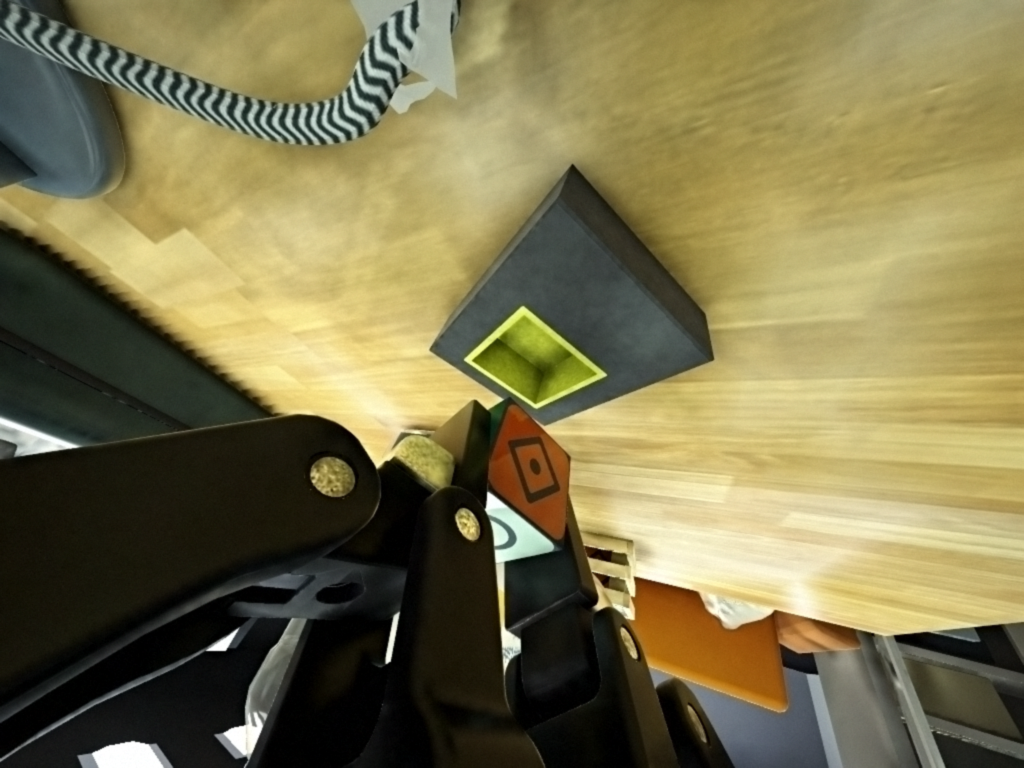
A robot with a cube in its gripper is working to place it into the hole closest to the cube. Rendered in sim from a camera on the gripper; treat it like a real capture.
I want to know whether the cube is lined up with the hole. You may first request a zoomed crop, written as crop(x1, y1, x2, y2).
crop(410, 230, 770, 590)
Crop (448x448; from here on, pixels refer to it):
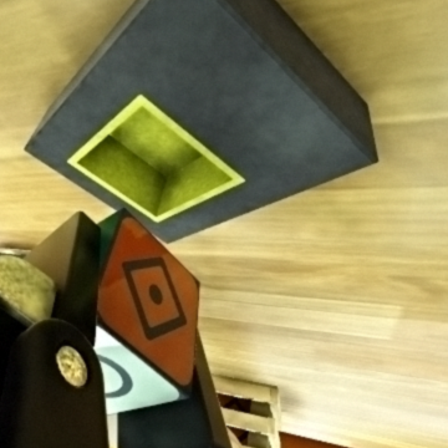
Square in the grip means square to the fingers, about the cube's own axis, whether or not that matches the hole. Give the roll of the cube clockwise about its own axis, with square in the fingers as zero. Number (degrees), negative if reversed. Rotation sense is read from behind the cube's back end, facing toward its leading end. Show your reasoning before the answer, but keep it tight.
Across its leading end, its midline runs from [82, 231] to [157, 299]
Square in the fingers, that would run from [82, 231] to [157, 299]
So it's rolled about 0°
Answer: 0
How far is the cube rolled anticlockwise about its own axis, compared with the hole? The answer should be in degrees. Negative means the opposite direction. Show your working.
Across its leading end, its midline runs from [82, 231] to [157, 299]
Matched to the hole, that would run from [78, 234] to [161, 297]
So it's rolled about 6° clockwise
Answer: -6
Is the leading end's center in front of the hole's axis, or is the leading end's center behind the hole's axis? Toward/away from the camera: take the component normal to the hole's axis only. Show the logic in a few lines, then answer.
Leading end at [121, 267], hole at [150, 170]
Gap along the axis ≈ 25.7 mm
Pushed straight in, it lands at [144, 191]
Its miss has a component of 22.1 px away from the viewer
Scale that way ≈ 2.12 px/mm
Offset = 22.1 / 2.12 = 10.4 mm
Answer: behind
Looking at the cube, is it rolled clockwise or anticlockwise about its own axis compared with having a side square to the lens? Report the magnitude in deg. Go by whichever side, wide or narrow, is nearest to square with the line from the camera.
clockwise, 36°
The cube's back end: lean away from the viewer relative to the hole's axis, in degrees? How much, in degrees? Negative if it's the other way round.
-16
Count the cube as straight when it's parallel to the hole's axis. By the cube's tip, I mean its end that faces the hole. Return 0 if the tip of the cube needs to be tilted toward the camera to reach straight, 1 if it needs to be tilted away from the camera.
0
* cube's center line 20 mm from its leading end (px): [101, 334]
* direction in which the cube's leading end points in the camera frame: [0.21, -0.58, 0.79]
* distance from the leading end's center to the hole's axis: 10.4 mm
